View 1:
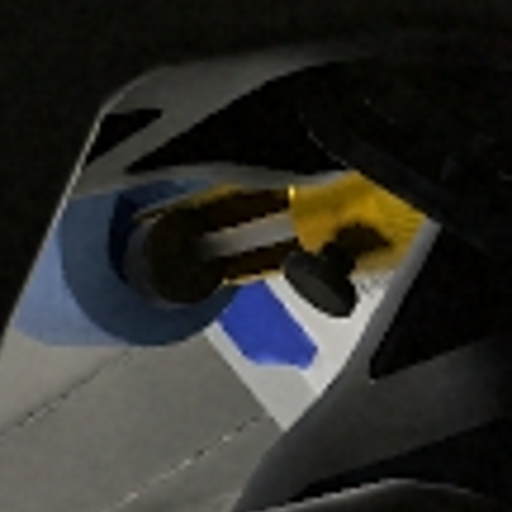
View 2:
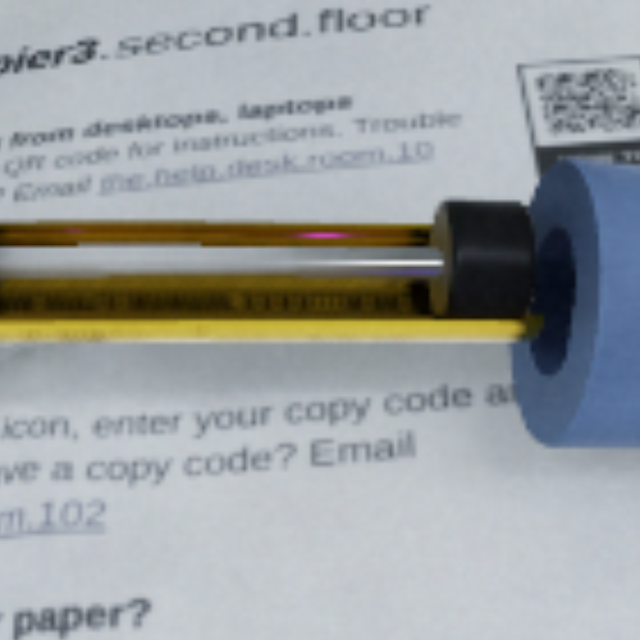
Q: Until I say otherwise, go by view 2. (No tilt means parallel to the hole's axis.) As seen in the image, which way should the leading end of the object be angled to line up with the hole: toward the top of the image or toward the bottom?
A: bottom

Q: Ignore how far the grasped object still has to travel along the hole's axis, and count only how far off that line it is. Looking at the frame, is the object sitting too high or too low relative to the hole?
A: Too high
